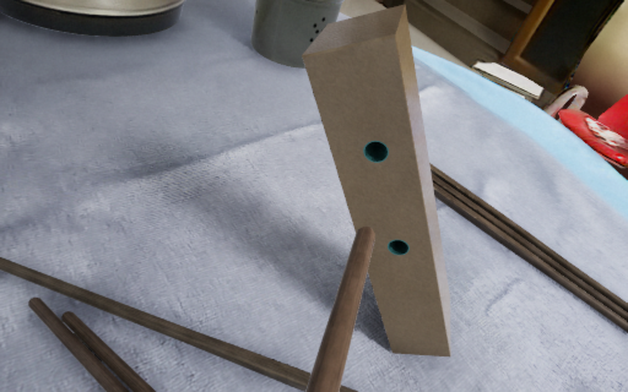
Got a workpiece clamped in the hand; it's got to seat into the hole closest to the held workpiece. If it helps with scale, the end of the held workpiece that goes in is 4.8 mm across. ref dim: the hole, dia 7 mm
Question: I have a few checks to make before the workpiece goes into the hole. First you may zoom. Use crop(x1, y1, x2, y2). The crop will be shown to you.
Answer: crop(280, 110, 530, 360)
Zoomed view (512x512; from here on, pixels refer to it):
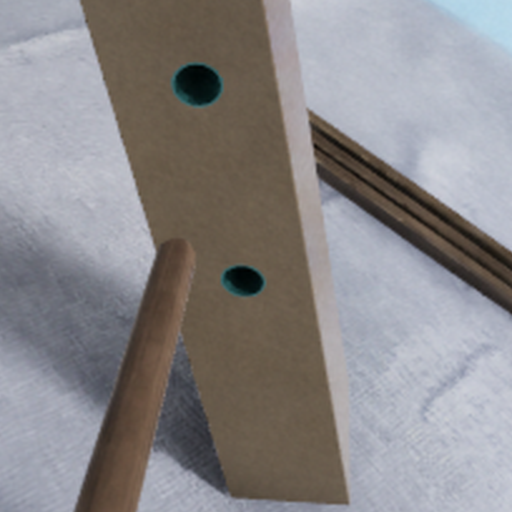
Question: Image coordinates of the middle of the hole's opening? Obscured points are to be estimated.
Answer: (197, 85)
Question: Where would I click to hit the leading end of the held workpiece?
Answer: (178, 248)
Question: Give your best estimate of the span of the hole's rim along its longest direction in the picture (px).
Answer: 47 px
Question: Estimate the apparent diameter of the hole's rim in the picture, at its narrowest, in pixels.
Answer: 40 px
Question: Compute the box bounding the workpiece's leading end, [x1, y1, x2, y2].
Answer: [158, 232, 198, 264]
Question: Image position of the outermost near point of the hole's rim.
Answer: (201, 65)
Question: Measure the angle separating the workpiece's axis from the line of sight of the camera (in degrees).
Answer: 40°
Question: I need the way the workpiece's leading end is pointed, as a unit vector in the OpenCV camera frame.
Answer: [0.28, -0.55, 0.79]
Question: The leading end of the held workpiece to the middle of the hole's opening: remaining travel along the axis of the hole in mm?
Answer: 37.4 mm
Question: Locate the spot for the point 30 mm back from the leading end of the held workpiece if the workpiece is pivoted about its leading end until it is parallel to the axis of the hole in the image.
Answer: (126, 479)
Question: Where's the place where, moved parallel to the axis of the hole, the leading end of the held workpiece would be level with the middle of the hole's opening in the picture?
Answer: (215, 81)
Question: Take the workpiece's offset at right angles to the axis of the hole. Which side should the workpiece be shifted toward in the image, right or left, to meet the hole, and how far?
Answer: Left, 2.6 mm
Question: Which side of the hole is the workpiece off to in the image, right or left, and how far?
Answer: Right, 2.6 mm
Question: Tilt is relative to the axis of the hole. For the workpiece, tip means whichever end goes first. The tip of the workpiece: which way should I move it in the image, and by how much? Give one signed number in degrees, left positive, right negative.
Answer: 2°
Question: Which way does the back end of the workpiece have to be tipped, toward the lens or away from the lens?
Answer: Away from the lens
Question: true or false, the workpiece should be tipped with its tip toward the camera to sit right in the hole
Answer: true
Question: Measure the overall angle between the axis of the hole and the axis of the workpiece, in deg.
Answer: 4°
